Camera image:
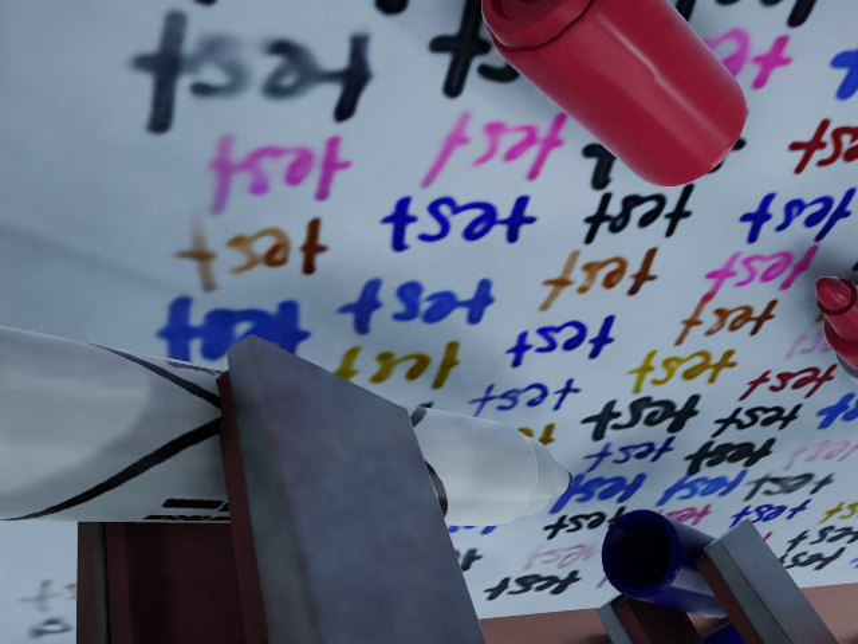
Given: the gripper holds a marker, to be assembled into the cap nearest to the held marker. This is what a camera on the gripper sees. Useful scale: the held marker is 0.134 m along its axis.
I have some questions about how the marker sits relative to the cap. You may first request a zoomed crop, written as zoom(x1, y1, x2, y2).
zoom(460, 334, 770, 644)
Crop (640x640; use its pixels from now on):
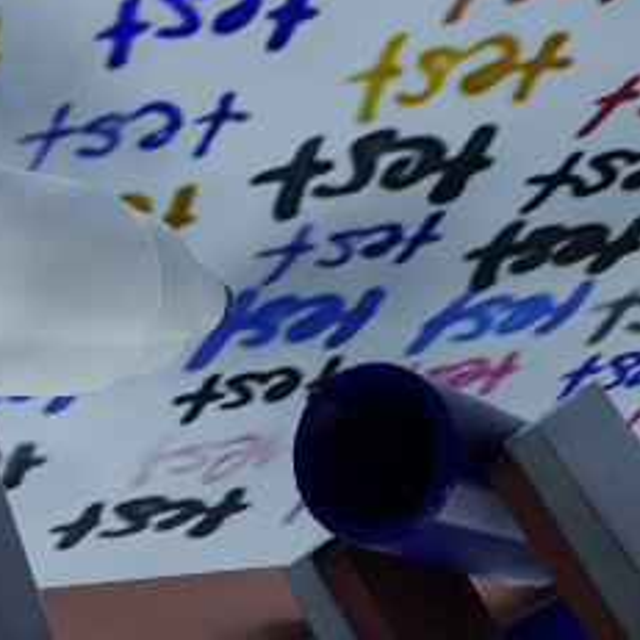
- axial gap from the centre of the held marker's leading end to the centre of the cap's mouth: 21 mm
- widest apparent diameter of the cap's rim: 154 px
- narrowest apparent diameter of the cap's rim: 133 px

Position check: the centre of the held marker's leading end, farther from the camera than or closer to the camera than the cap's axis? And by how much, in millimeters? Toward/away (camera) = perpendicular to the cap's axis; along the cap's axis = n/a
4 mm farther

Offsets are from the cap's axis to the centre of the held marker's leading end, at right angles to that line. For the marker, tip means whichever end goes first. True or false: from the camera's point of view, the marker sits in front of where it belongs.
False

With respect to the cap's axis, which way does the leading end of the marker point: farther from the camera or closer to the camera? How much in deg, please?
10° farther

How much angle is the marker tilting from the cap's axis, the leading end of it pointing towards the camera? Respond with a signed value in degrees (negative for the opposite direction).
-10
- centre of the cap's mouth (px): (368, 451)

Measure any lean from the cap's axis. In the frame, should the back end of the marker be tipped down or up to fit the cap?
up

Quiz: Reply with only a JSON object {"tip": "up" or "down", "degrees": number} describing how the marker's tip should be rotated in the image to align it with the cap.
{"tip": "down", "degrees": 7}
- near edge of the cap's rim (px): (433, 476)
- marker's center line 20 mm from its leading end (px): (114, 292)
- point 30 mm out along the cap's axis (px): (180, 385)
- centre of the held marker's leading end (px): (227, 303)
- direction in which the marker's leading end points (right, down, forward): [0.55, 0.17, 0.82]
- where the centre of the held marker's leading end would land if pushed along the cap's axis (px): (355, 355)
